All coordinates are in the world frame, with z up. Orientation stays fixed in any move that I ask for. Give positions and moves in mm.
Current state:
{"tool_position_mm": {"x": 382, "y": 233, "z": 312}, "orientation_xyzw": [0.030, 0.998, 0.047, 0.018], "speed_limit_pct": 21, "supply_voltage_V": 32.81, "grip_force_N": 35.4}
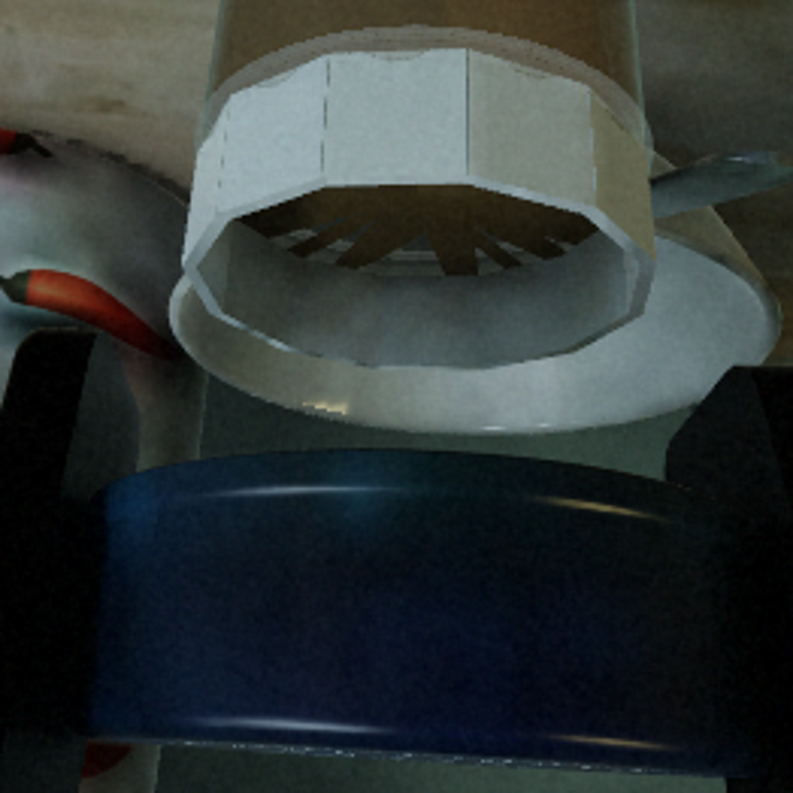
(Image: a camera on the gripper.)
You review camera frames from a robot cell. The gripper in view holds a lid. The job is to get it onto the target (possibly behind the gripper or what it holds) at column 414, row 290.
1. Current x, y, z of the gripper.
{"x": 382, "y": 233, "z": 312}

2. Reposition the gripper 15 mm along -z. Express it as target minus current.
{"x": 0, "y": 0, "z": -15}
